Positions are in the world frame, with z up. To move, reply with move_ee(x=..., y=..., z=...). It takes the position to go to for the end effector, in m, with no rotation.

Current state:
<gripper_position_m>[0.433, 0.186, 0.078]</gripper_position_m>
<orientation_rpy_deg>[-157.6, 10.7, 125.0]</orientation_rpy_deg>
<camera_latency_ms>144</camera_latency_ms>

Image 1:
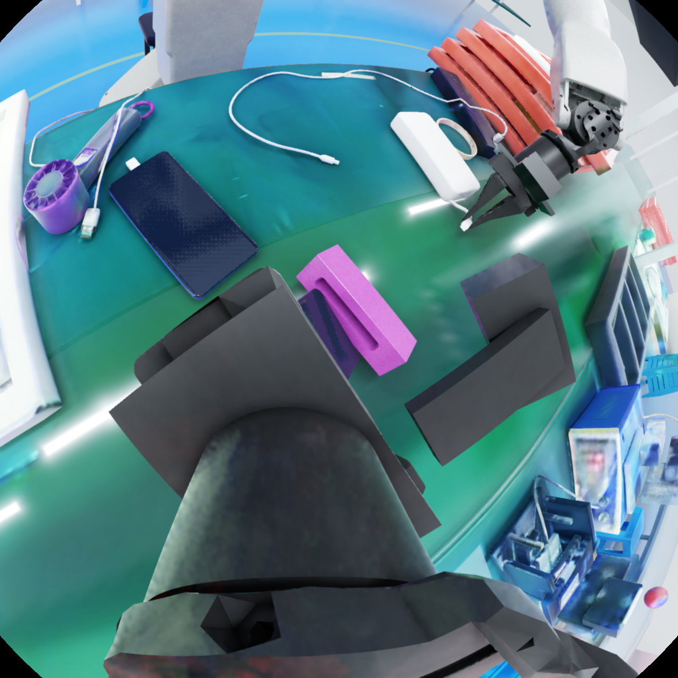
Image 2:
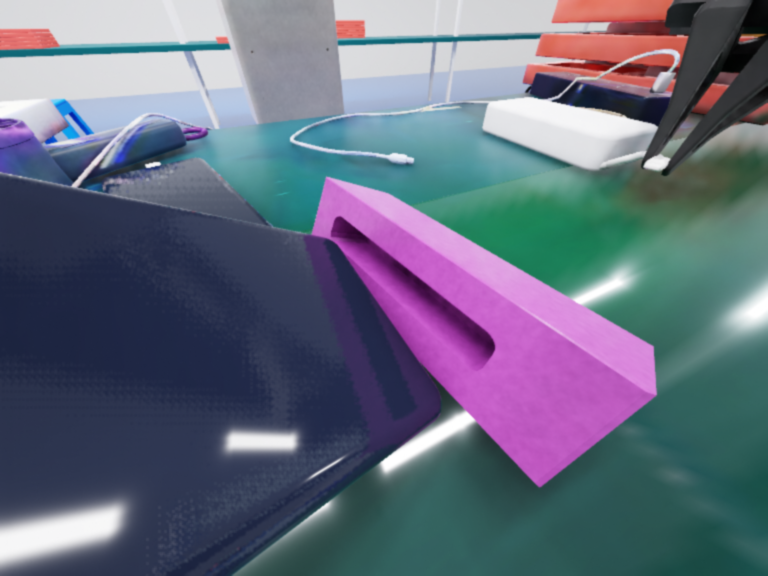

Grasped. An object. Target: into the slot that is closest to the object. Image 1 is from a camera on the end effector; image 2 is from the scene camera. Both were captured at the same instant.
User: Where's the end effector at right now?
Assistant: [0.433, 0.186, 0.078]
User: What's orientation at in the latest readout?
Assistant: [-157.6, 10.7, 125.0]
